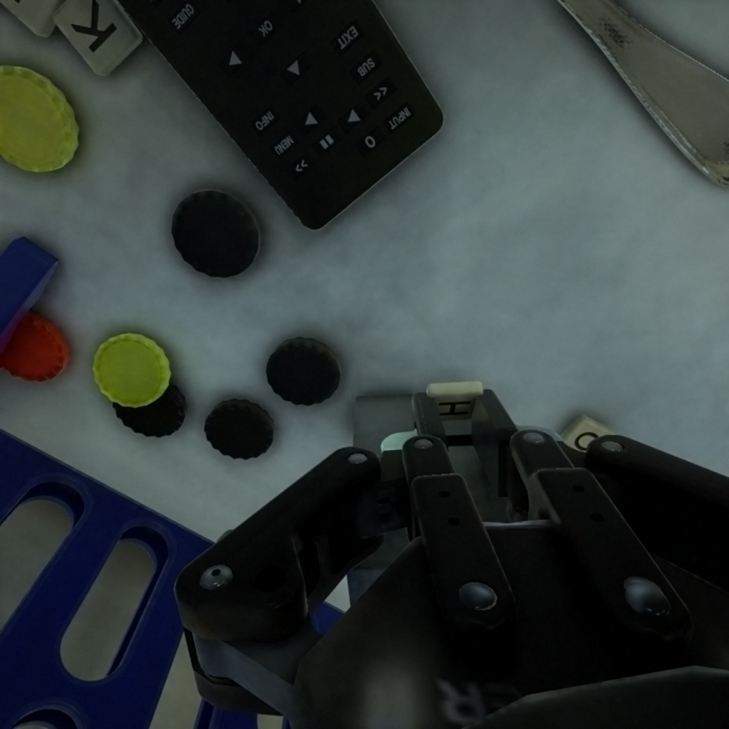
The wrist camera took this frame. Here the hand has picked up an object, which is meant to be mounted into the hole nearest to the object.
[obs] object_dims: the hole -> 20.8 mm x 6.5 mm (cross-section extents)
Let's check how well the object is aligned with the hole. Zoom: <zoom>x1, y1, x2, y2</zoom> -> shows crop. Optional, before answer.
<zoom>390, 360, 510, 480</zoom>
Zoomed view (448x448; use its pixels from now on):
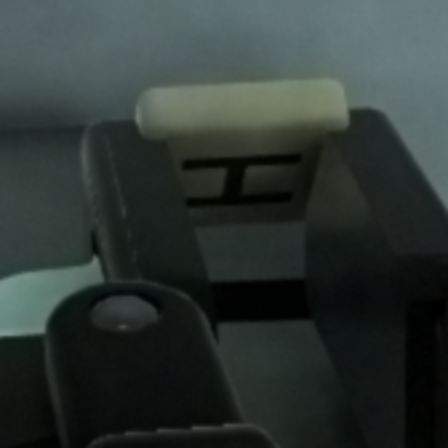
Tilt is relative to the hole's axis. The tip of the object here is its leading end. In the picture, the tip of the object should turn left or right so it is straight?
right
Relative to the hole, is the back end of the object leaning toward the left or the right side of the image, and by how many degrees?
Toward the right side, 5 degrees
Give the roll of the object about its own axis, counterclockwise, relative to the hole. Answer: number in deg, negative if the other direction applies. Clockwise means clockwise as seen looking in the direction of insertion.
+2
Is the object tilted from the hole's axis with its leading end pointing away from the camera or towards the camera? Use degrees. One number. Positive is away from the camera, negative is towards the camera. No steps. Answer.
+24
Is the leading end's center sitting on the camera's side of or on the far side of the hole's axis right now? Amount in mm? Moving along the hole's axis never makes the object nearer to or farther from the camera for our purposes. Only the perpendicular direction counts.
Camera's side, 0.2 mm
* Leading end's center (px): (224, 209)
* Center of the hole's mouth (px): (223, 301)
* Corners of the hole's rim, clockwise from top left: (121, 286), (317, 279), (329, 317), (127, 325)
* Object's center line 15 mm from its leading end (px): (240, 128)
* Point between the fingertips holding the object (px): (231, 207)
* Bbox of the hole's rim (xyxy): [121, 279, 329, 325]
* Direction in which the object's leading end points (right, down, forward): [0.04, 0.60, 0.80]
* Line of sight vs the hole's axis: 52 degrees
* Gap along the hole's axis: 12.0 mm
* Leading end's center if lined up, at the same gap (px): (227, 208)
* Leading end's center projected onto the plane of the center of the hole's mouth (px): (220, 302)
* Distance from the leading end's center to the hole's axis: 0.4 mm
